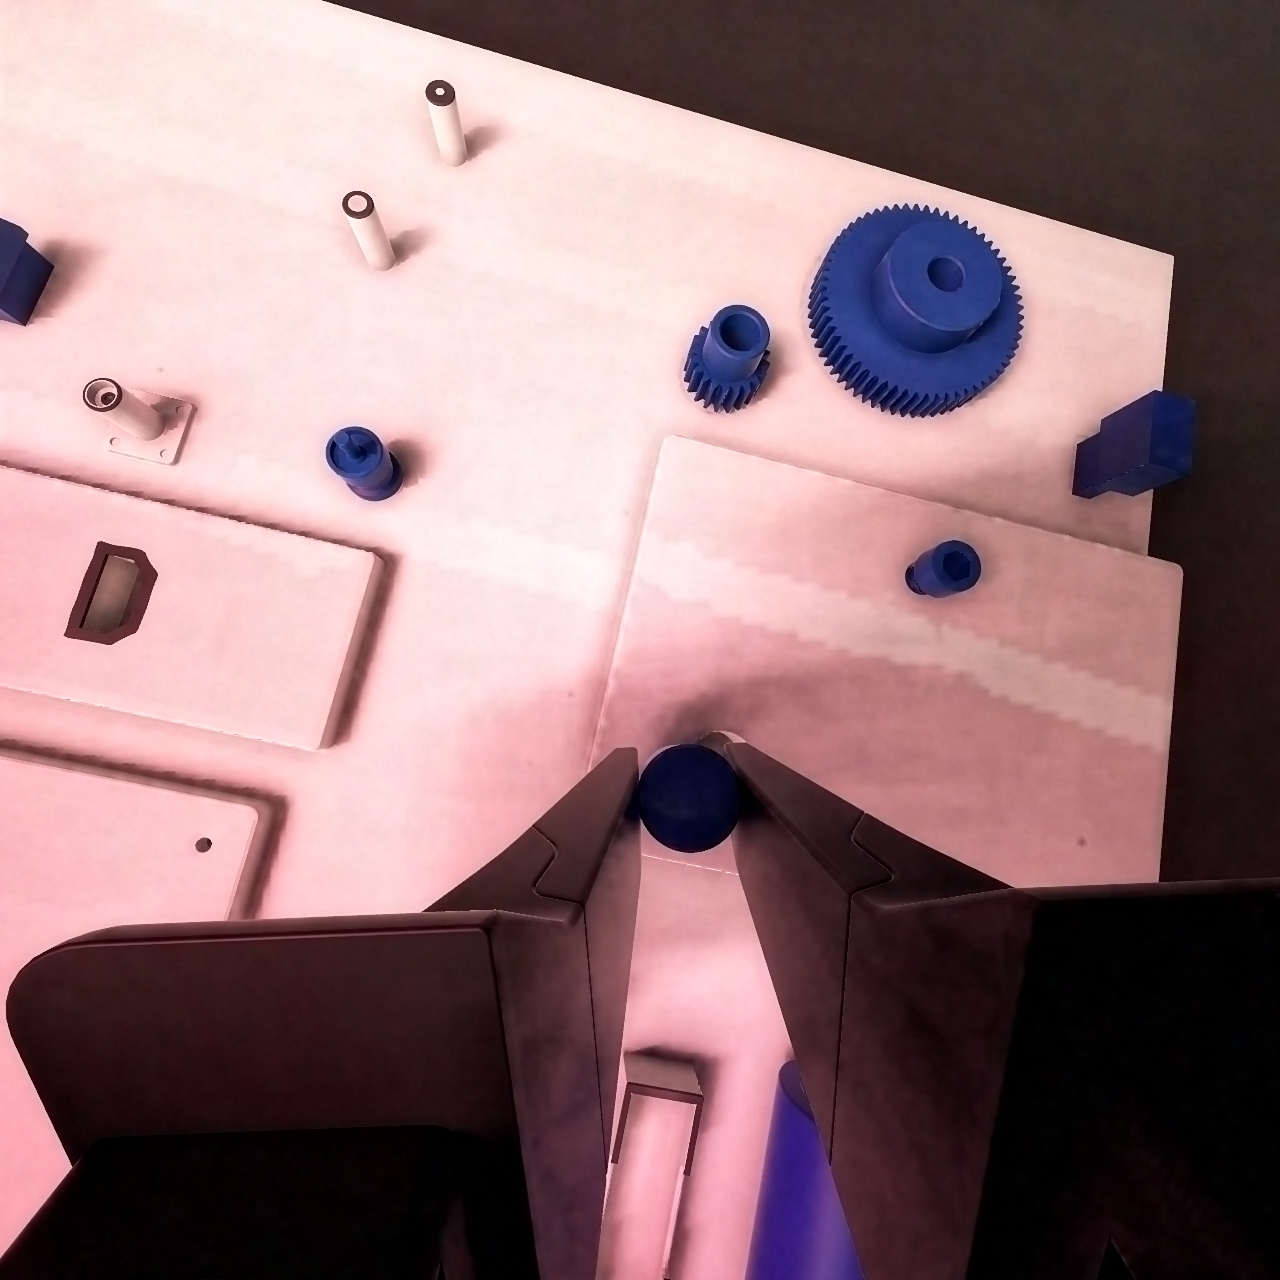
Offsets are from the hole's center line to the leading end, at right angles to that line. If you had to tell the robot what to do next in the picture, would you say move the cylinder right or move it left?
I'd say move it right.

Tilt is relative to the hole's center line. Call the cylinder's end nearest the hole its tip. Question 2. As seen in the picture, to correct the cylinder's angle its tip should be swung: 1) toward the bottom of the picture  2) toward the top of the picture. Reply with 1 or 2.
2

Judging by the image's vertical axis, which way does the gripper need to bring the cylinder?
Up

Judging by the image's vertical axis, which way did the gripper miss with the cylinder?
Down

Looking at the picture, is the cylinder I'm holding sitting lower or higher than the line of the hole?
lower

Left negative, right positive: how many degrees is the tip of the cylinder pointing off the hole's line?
7°
